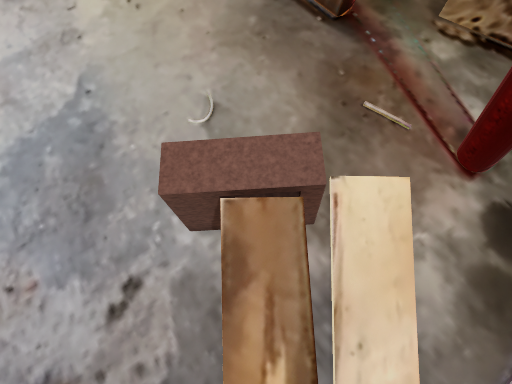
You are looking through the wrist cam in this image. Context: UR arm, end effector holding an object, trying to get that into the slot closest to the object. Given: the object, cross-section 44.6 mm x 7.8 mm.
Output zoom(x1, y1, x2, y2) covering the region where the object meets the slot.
zoom(130, 114, 400, 384)
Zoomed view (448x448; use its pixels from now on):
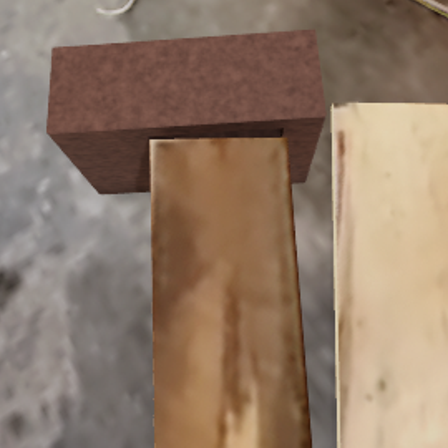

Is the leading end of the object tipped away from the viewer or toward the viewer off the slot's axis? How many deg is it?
0°

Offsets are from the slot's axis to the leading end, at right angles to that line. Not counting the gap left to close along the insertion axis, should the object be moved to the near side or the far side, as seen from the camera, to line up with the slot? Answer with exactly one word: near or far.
far

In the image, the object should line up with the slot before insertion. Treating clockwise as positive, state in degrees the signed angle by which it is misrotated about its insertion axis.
+3°

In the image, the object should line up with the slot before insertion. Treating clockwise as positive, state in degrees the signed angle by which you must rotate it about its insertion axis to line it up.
-3°

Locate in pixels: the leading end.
(218,140)

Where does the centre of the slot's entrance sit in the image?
(216,137)

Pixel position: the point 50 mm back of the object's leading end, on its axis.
(225,297)

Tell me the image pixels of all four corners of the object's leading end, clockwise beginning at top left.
(149,138), (287,133), (285,142), (152,147)

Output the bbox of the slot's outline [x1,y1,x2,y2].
[147, 128, 283, 146]

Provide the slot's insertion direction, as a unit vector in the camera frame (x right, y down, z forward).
[-0.04, -0.92, 0.38]

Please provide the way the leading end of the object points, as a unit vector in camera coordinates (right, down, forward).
[-0.04, -0.92, 0.38]

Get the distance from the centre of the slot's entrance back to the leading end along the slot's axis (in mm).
3.8 mm

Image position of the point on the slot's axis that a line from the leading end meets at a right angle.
(216,147)

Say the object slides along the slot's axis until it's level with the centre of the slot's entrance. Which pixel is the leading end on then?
(218,130)
